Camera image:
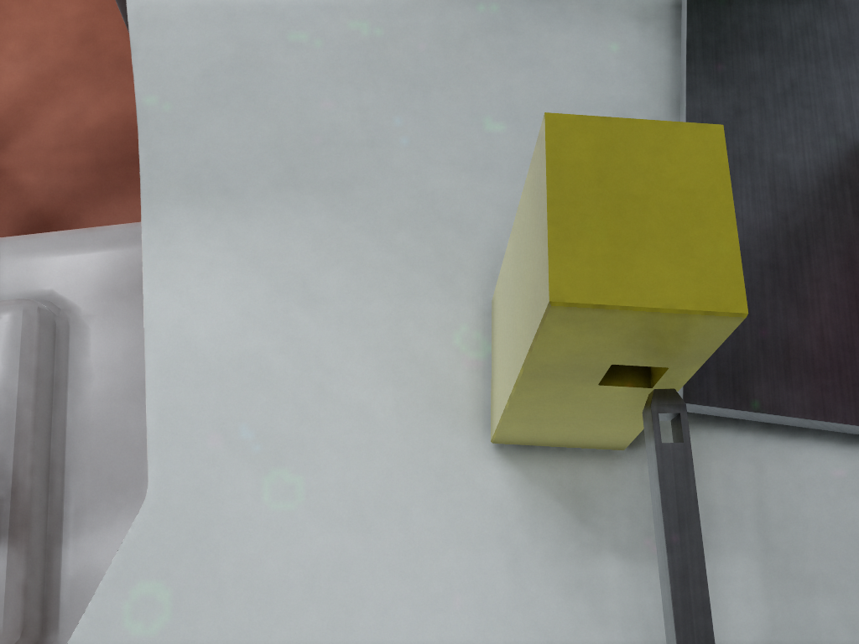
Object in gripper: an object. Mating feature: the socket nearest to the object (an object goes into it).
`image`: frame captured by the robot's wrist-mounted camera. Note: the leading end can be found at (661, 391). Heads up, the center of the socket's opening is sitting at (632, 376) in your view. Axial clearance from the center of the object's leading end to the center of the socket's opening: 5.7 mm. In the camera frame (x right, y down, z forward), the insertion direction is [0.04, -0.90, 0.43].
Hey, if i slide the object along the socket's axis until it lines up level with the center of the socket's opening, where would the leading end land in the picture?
(659, 368)

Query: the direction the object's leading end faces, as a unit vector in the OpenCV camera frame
[-0.02, -0.95, 0.32]

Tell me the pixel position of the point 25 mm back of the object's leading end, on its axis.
(674, 502)

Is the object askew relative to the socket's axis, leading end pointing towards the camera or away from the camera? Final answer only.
Towards

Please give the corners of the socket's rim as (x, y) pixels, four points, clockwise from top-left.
(611, 364), (669, 367), (652, 388), (597, 385)

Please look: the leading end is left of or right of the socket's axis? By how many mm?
6.3 mm right

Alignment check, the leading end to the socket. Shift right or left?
Left

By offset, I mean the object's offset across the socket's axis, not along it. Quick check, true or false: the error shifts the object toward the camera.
True
